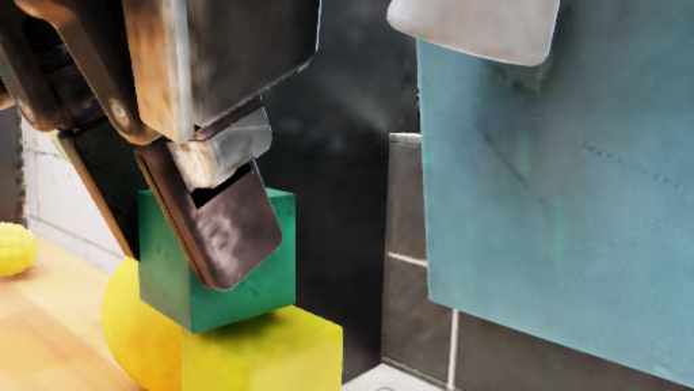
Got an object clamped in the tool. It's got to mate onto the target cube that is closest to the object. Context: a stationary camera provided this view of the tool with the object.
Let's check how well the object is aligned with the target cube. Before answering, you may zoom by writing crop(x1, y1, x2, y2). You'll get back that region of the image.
crop(0, 21, 370, 391)
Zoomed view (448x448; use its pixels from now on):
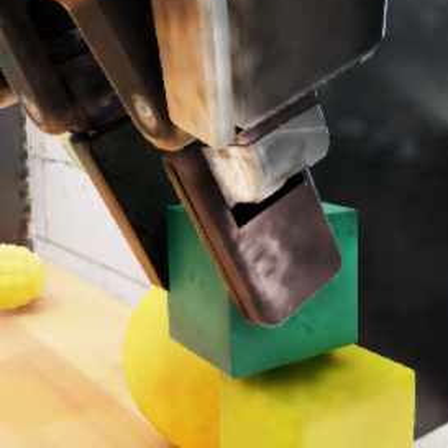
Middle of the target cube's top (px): [318, 366]
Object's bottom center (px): [262, 341]
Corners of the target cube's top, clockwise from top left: [217, 365], [330, 331], [418, 368], [302, 414]
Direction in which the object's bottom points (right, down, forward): [-0.02, 0.99, 0.17]
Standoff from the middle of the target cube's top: 2.6 mm
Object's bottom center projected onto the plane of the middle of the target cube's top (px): [262, 352]
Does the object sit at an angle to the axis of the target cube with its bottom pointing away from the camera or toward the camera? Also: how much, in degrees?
1 deg toward
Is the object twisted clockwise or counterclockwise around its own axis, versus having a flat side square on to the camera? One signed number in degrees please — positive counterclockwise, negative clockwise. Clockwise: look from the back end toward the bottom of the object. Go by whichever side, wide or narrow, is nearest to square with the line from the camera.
30
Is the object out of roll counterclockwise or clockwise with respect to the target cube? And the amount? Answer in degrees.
3 deg clockwise
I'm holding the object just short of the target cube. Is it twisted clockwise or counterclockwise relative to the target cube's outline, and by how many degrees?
Clockwise, 3 degrees.
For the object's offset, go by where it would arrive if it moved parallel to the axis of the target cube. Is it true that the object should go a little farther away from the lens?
No
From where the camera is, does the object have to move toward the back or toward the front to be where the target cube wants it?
front
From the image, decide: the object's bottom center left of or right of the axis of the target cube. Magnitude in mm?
11.5 mm left
